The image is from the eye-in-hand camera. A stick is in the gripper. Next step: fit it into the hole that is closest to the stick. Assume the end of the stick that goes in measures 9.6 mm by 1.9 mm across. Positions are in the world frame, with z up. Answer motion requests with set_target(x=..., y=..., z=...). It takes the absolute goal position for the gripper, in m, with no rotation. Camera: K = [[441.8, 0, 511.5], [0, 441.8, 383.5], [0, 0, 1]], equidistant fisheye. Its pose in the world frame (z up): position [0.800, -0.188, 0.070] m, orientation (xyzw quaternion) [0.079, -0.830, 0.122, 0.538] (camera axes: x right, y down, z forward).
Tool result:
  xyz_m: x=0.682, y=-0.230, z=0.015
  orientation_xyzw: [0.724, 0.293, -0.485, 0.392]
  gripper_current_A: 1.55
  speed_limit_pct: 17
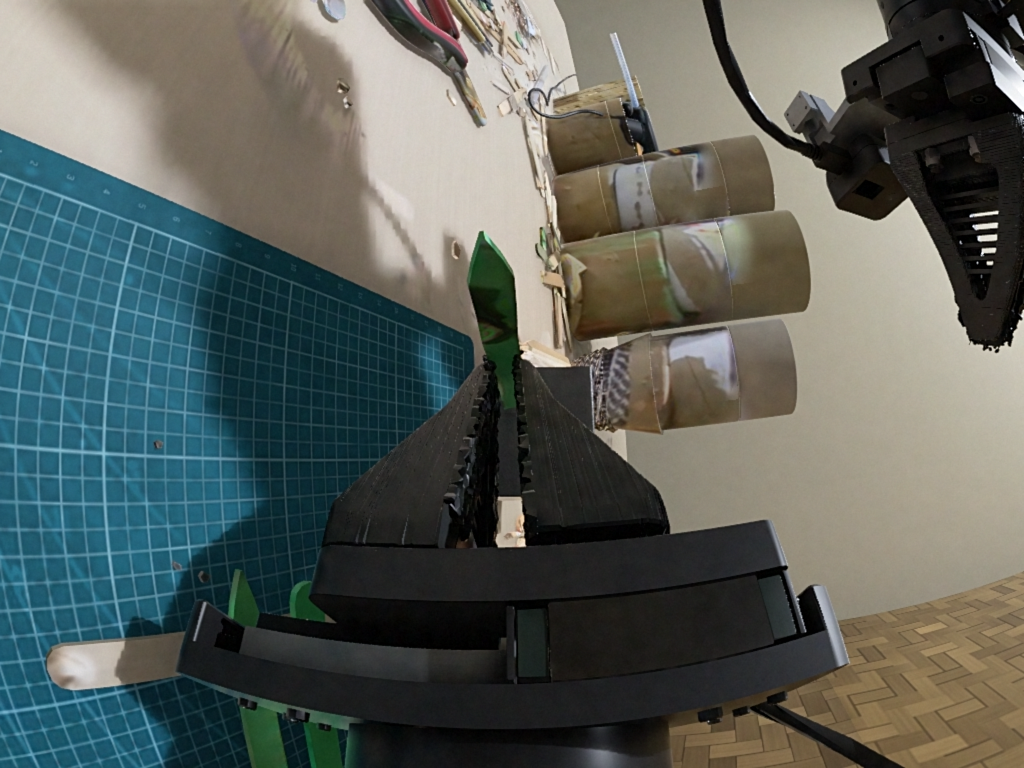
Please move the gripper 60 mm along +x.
set_target(x=0.742, y=-0.230, z=0.015)
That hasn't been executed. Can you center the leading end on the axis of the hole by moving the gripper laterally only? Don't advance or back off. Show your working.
Now at x=0.682, y=-0.230, z=0.015
Move by x=0.001, y=0.003, z=-0.002
x: 0.682 + 0.001 = 0.683
y: -0.230 + 0.003 = -0.227
z: 0.015 - 0.002 = 0.013
Final answer: set_target(x=0.683, y=-0.227, z=0.013)
